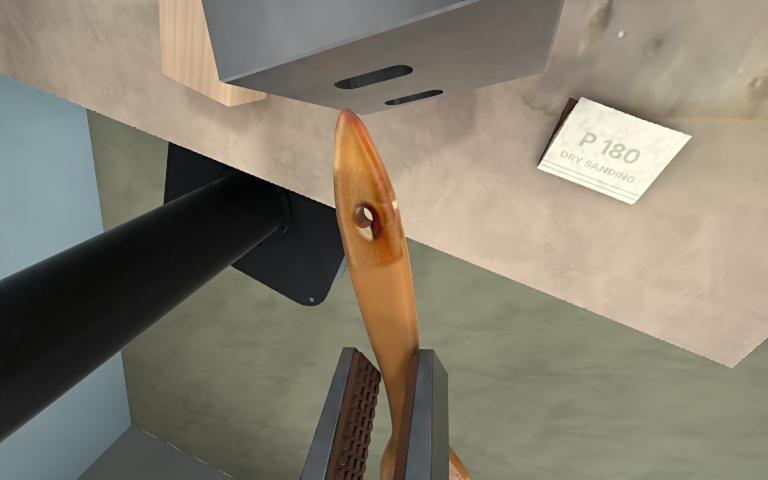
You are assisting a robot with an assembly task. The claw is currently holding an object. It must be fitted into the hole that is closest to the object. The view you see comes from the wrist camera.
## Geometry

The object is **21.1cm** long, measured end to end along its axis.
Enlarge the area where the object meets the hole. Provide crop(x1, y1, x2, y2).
crop(170, 0, 520, 350)
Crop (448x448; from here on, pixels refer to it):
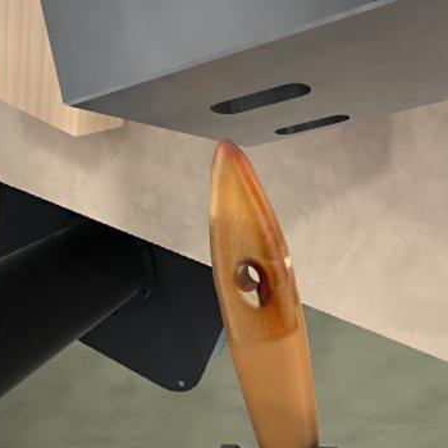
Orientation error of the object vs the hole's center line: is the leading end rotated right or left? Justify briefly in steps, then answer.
Leading end at (224, 139)
50 mm back along its center line: (268, 343)
If it were straight, that would be at (261, 348)
The difference has a component of 7.0 px right
At about 4.0 px/mm, that's 7.0 / 4.0 = 1.8 mm
Its rear end leans asin(1.8 / 50) = 2° that way, so its leading end points left
Answer: left
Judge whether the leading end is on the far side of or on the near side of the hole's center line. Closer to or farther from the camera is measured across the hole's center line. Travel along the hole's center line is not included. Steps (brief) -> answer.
Leading end at (224, 139), hole at (260, 99)
Gap along the axis ≈ 7.9 mm
Pushed straight in, it lands at (218, 103)
Its miss has a component of 3.5 px to the near side
Scale that way ≈ 1.15 px/mm
Offset = 3.5 / 1.15 = 3.0 mm
Answer: near side
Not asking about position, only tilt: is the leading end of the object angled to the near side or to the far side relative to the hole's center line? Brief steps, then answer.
If it were straight, the object would be seen about 80° from end-on
It's seen about 84° from end-on
Its rear end leans 84 - 80 = 4° to the far side, so its leading end points to the near side
Answer: near side
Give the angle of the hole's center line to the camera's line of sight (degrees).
76
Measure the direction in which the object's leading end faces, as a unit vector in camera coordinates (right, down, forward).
[-0.19, -0.95, -0.24]
